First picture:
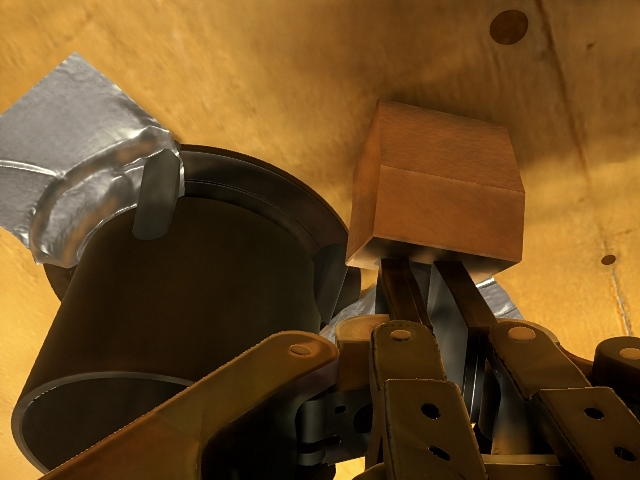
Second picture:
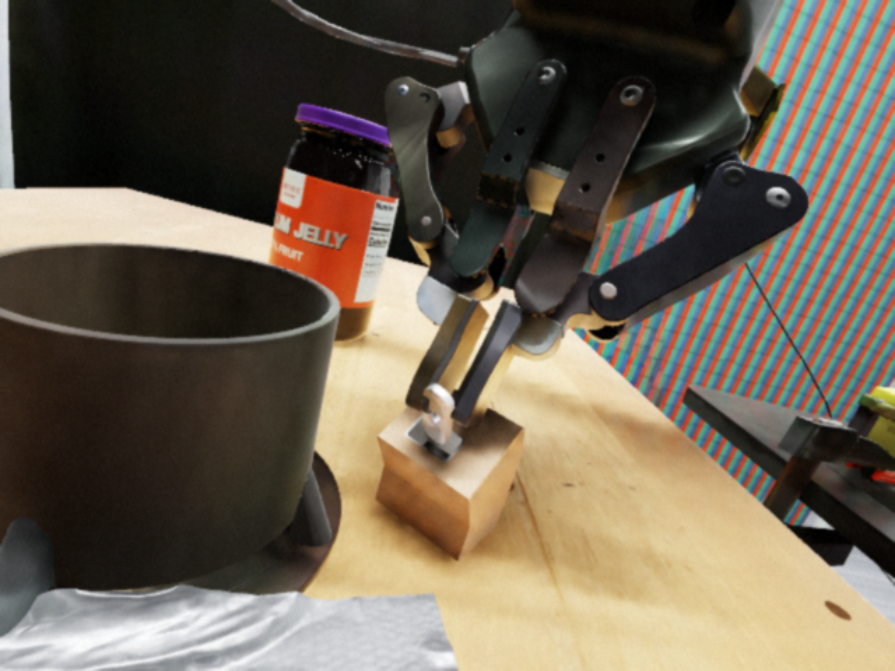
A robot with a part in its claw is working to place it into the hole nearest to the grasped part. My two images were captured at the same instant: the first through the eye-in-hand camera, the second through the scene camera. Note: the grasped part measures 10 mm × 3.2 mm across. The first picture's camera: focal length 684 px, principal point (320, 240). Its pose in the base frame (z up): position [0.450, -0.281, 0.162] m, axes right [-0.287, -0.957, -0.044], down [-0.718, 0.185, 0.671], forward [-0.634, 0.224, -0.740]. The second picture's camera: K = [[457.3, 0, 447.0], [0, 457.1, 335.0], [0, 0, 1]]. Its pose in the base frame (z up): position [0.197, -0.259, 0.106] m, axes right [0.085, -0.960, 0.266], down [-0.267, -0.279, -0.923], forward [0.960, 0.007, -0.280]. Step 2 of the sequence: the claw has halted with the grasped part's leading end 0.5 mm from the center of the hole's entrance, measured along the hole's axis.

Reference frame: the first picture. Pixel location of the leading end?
(412, 268)
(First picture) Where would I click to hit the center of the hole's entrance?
(410, 266)
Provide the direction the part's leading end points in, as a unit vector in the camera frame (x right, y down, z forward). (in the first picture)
[0.02, -0.96, 0.28]
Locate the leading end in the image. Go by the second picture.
(435, 436)
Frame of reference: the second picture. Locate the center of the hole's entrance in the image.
(434, 437)
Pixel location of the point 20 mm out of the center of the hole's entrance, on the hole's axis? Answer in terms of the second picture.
(430, 397)
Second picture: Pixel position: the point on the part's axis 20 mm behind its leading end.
(438, 399)
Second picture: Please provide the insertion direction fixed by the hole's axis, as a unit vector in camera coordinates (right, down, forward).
[0.04, 0.73, 0.69]
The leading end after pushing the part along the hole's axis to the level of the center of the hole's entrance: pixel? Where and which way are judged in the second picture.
(436, 437)
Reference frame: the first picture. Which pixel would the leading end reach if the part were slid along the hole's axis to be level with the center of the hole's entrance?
(412, 266)
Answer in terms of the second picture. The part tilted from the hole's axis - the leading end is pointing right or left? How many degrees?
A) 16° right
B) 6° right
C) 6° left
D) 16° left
C
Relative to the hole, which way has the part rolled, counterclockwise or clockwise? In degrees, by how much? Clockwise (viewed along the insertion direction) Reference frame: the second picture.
clockwise, 5°
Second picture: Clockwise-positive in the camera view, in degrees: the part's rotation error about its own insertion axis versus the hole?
5°
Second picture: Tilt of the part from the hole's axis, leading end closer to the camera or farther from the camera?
farther
